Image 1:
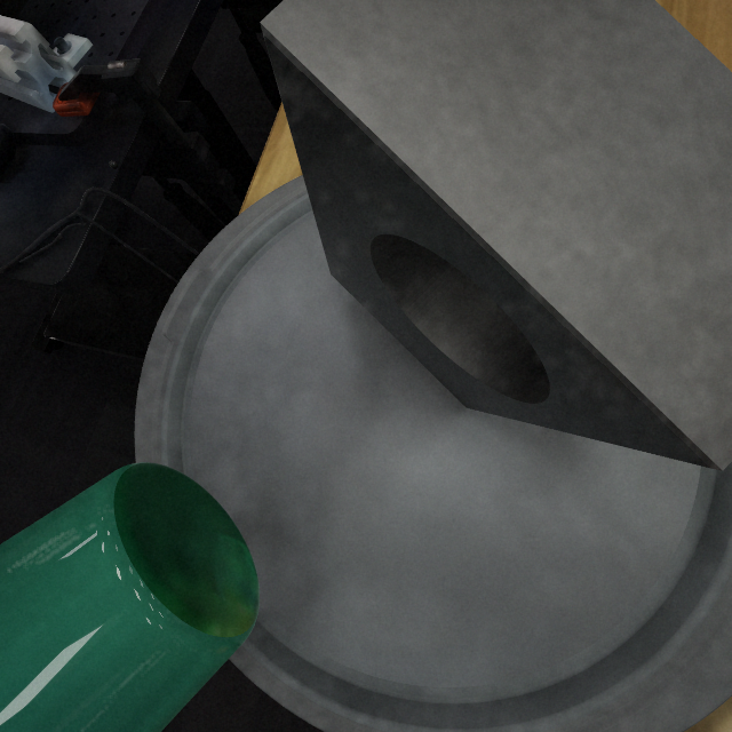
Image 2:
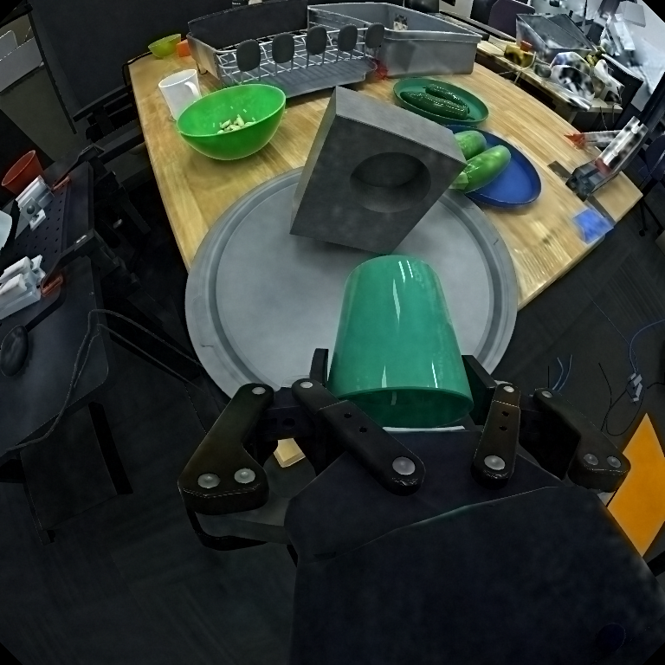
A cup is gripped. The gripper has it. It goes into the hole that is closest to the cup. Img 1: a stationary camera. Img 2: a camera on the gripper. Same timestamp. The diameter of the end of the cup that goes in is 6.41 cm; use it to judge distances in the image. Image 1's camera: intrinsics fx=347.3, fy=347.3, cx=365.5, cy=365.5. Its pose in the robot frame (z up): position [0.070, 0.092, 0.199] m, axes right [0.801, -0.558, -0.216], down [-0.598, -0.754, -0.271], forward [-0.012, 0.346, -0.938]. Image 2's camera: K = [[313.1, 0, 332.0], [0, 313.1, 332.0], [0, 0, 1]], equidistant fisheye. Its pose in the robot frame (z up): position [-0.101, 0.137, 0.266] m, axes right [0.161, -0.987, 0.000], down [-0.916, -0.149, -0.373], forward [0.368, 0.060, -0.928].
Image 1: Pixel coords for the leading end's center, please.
(200, 536)
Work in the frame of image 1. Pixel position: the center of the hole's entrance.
(449, 324)
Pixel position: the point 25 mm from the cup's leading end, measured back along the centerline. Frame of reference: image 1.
(125, 599)
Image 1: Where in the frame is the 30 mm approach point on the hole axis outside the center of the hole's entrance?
(378, 397)
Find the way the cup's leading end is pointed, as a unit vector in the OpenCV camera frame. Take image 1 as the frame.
[0.77, -0.62, 0.14]
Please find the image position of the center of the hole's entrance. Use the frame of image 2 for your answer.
(390, 184)
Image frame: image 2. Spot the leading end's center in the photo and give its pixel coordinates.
(393, 284)
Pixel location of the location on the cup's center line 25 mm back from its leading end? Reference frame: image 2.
(394, 318)
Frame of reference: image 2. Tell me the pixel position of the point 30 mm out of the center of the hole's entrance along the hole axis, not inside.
(394, 211)
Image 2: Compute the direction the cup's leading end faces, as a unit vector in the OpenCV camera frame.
[0.07, -0.87, 0.49]
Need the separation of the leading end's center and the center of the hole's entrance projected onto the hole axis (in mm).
94.1
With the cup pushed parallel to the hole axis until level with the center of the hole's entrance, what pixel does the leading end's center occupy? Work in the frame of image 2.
(380, 182)
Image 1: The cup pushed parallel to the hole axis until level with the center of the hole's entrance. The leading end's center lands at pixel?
(429, 306)
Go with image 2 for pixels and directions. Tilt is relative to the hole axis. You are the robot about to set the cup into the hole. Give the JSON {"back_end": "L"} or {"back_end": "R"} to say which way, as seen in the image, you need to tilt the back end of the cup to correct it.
{"back_end": "R"}
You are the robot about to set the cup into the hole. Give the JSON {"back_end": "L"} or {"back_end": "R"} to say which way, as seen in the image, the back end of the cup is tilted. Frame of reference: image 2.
{"back_end": "L"}
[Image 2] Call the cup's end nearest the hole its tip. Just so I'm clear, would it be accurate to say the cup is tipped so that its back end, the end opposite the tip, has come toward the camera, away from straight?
Yes
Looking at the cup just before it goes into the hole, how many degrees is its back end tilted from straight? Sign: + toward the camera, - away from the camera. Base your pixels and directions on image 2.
+8°
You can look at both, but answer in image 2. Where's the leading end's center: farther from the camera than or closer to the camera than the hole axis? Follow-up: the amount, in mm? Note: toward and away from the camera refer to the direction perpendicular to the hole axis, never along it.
3.6 mm closer
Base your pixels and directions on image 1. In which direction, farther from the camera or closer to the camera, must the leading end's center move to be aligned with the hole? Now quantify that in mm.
0.7 mm closer
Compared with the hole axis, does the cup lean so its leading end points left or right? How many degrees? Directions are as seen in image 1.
6° right
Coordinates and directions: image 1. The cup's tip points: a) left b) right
b
